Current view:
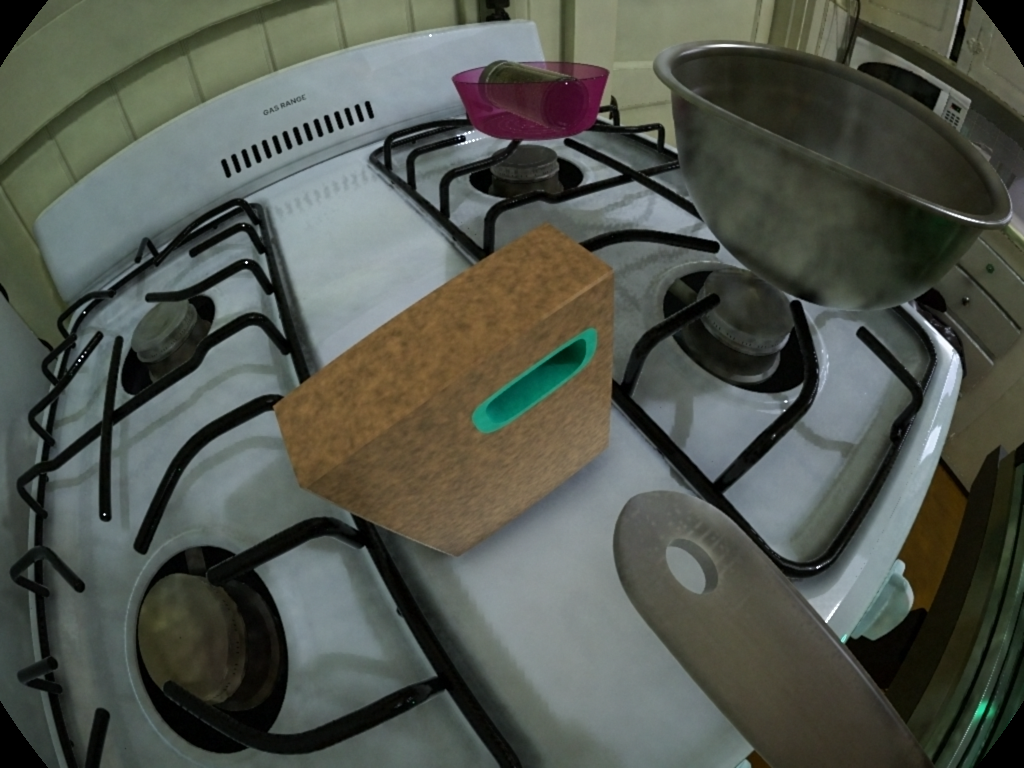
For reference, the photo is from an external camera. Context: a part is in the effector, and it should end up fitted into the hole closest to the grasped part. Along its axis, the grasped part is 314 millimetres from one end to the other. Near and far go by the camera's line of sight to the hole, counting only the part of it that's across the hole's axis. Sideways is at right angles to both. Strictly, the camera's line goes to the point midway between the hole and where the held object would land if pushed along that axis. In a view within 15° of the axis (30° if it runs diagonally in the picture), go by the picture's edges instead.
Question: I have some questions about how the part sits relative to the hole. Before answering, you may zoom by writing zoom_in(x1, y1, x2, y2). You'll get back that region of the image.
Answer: zoom_in(300, 158, 910, 768)
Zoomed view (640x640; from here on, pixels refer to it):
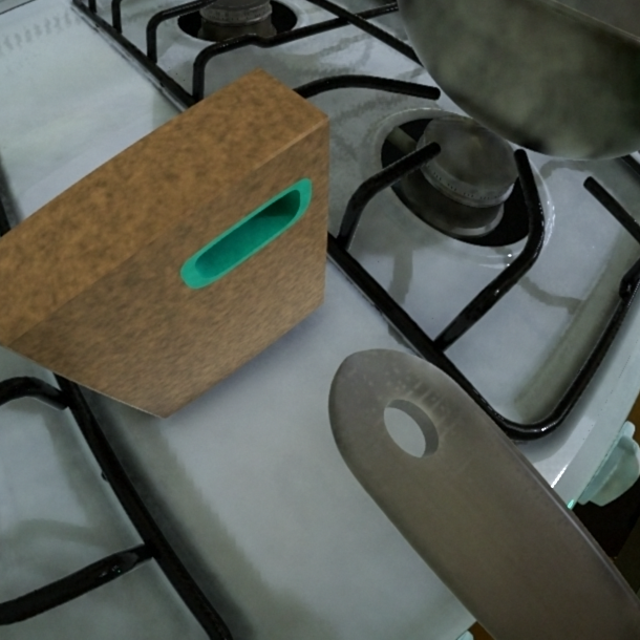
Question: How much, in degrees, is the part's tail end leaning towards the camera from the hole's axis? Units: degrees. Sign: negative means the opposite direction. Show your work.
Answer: If it were straight, the part would be seen about 83° from end-on
It's seen about 81° from end-on
Its tail end leans 83 - 81 = 2° closer to the camera, so its leading end points farther from the camera
Final answer: 2
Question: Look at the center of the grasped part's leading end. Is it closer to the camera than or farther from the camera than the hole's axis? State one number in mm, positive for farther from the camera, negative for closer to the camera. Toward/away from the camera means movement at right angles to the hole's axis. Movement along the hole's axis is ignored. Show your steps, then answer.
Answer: Leading end at (345, 362), hole at (251, 235)
Gap along the axis ≈ 28.7 mm
Pushed straight in, it lands at (248, 252)
Its miss has a component of 10.4 px farther from the camera
Scale that way ≈ 2.39 px/mm
Offset = 10.4 / 2.39 = 4.4 mm
Final answer: 4.4
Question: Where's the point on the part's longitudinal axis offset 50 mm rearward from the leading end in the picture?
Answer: (522, 563)
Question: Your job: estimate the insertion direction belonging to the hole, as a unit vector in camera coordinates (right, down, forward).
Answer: [-0.56, -0.65, 0.51]
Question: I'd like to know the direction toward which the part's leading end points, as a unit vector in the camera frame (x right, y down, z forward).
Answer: [-0.56, -0.64, 0.53]
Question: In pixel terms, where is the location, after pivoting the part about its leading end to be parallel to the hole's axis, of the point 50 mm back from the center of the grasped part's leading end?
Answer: (519, 562)
